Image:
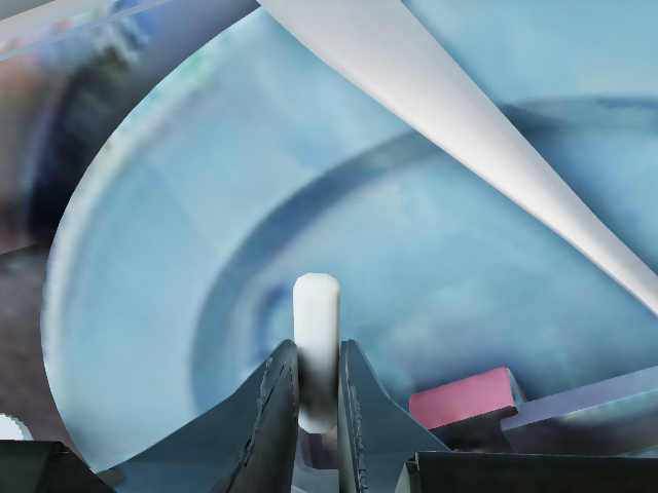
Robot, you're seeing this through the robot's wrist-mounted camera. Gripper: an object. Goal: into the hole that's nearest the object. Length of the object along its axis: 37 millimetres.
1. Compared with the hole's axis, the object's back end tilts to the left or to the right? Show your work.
Leading end at (318, 426)
30 mm back along its center line: (316, 309)
If it were straight, that would be at (303, 319)
The difference has a component of 14.8 px to the right
At about 5.44 px/mm, that's 14.8 / 5.44 = 2.7 mm
Its back end leans asin(2.7 / 30) = 5° that way, so its leading end points to the left
=> right

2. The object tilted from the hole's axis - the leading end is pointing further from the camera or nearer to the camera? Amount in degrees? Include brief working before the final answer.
If it were straight, the object would be seen about 40° from end-on
It's seen about 45° from end-on
Its back end leans 45 - 40 = 5° further from the camera, so its leading end points nearer to the camera
=> 5° nearer

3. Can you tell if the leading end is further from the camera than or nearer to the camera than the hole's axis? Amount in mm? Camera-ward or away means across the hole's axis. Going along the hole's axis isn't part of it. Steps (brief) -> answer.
Leading end at (318, 426), hole at (330, 446)
Gap along the axis ≈ 2.7 mm
Pushed straight in, it lands at (319, 434)
Its miss has a component of 13.7 px further from the camera
Scale that way ≈ 3.9 px/mm
Offset = 13.7 / 3.9 = 3.5 mm
=> 3.5 mm further

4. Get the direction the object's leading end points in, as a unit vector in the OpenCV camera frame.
[0.00, 0.85, 0.53]

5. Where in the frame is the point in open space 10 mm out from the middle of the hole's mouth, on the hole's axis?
(326, 414)
